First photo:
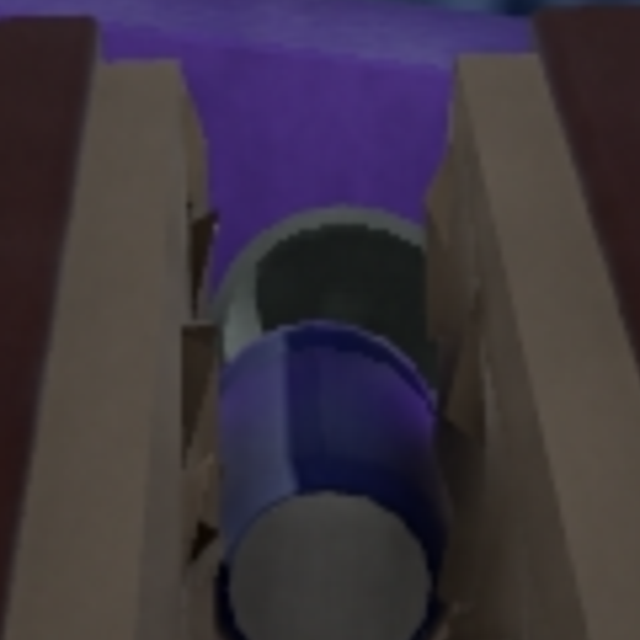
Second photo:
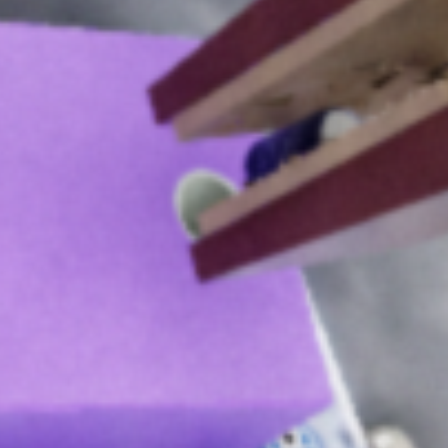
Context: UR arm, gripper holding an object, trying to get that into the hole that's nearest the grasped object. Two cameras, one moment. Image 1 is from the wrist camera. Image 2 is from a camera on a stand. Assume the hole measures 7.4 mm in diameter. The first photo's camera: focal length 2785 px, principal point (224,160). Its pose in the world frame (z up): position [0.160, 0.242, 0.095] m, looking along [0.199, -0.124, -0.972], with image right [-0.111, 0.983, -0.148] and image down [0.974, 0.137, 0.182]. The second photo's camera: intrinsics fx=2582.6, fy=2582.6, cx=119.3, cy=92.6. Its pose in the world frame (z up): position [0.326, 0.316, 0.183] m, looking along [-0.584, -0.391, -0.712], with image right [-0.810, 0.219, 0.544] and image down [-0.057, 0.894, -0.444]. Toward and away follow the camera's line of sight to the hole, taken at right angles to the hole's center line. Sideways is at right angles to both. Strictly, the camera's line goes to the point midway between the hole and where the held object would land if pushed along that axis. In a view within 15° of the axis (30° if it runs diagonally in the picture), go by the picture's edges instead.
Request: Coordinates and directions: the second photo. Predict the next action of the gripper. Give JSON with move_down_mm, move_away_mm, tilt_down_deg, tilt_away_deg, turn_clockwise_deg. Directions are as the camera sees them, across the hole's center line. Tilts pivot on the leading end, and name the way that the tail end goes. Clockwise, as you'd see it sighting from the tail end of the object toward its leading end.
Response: {"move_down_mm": -0.1, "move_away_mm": 0.1, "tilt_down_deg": -6, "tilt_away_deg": 6, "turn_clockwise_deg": 0}
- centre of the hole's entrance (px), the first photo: (347,345)
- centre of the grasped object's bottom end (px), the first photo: (318,426)
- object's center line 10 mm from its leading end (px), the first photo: (328,571)
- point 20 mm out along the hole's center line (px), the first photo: (256,561)
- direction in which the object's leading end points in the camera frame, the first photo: [0.01, -0.25, 0.97]
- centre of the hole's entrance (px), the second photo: (213,212)
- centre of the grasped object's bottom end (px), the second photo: (270,173)
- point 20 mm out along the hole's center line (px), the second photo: (346,116)
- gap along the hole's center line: 9 mm
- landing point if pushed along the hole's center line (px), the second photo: (213,214)
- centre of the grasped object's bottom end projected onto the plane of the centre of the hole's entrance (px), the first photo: (352,346)
